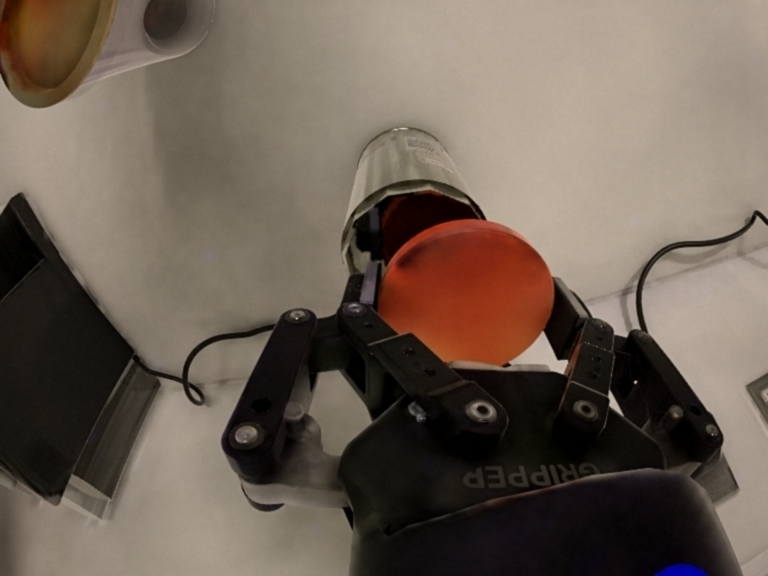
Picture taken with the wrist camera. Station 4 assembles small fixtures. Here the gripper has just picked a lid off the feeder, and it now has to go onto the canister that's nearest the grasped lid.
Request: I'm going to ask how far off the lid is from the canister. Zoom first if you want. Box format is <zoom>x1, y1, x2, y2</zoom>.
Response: <zoom>310, 100, 650, 440</zoom>
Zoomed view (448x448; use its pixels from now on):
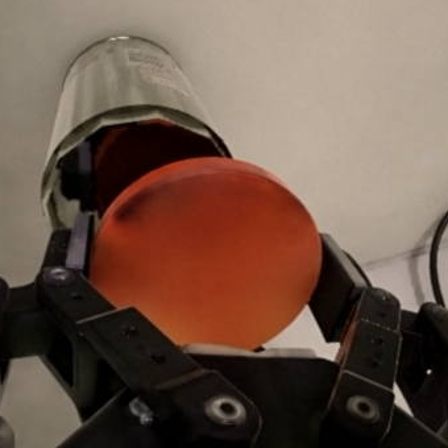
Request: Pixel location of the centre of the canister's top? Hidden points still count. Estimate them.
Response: (143, 212)
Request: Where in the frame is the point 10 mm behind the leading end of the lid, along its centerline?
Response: (208, 281)
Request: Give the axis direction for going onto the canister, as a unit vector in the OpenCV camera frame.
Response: [0.00, -0.59, 0.81]
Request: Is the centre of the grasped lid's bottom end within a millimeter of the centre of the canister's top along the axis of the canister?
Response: No
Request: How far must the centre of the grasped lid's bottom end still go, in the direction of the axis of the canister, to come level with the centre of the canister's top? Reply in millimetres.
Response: 16.2 mm
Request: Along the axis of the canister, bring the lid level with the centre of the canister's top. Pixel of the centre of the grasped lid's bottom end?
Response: (196, 235)
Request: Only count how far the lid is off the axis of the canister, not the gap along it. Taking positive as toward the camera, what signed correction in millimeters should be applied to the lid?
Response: +14.4 mm
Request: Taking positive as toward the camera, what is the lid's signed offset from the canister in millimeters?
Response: -14.4 mm
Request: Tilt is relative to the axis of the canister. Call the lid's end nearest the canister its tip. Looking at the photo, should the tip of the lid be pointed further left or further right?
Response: It should be pointed further left.
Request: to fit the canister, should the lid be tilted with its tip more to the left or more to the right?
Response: left
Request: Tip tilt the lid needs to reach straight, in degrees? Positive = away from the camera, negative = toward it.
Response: -4°
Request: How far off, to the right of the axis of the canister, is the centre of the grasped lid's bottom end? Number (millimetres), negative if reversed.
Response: 16.6
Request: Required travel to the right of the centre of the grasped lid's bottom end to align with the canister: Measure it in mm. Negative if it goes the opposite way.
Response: -16.6
